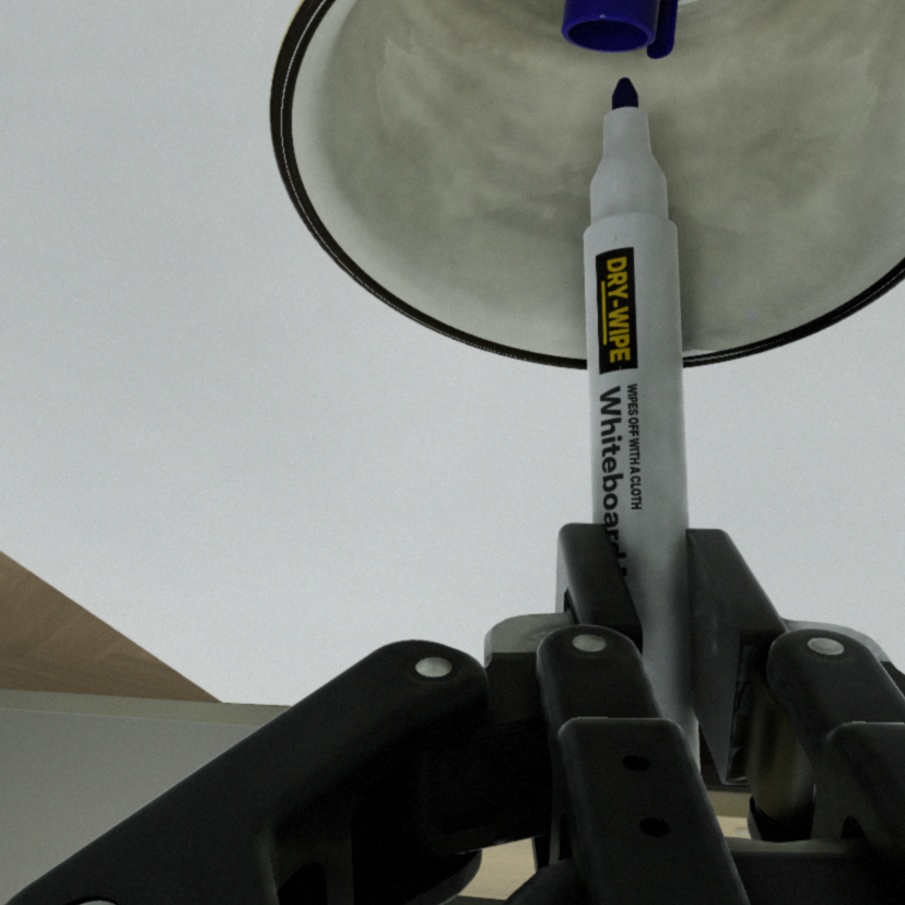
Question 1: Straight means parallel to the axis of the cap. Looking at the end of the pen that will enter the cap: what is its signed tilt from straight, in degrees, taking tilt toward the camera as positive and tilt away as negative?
-13.5°

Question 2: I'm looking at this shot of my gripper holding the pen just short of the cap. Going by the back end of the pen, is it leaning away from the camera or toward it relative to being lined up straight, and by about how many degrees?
Toward the camera, 13.5°

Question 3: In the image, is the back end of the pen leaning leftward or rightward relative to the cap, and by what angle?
Rightward, 7.8°

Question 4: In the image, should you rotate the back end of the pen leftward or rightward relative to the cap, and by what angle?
Leftward, 7.8°

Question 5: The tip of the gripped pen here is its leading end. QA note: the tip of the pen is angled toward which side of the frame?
Left

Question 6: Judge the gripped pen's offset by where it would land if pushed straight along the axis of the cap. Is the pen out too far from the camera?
Yes

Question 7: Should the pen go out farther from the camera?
No

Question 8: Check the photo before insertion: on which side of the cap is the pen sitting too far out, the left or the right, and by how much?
The right, 3.6 mm
